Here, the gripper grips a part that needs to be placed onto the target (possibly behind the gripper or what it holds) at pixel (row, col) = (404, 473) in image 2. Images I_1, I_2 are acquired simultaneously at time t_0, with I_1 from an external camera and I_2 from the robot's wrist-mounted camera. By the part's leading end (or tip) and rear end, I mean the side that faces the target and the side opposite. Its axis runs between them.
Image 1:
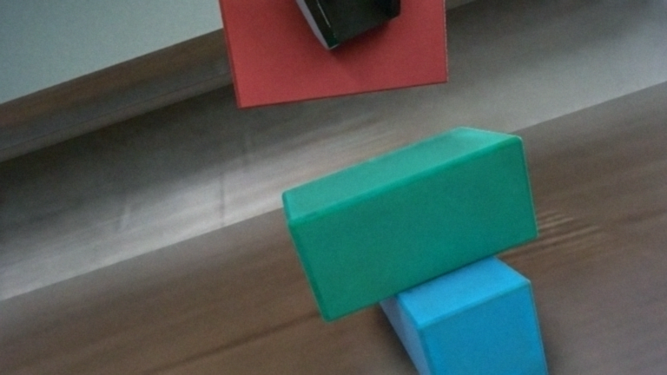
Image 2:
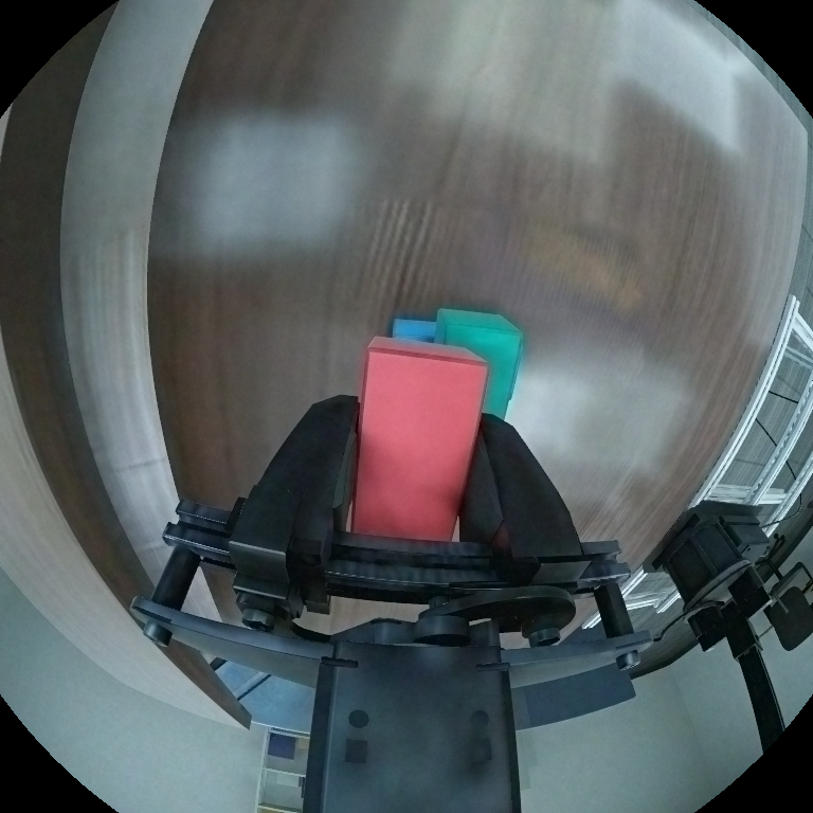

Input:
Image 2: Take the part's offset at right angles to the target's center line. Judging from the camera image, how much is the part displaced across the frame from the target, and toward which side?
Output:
25.1 mm toward the left
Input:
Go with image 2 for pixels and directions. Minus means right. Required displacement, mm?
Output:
-25.1 mm
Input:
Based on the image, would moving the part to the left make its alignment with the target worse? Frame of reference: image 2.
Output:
Yes
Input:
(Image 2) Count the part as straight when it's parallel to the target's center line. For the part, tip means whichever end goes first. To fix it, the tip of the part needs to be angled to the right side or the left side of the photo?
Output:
It needs to be angled to the right side.
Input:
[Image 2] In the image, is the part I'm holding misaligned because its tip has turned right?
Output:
No
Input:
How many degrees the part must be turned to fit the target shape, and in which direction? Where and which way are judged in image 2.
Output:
3.3° counterclockwise
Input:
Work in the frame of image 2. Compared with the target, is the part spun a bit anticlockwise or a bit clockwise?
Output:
clockwise
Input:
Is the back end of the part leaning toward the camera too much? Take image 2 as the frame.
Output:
Yes
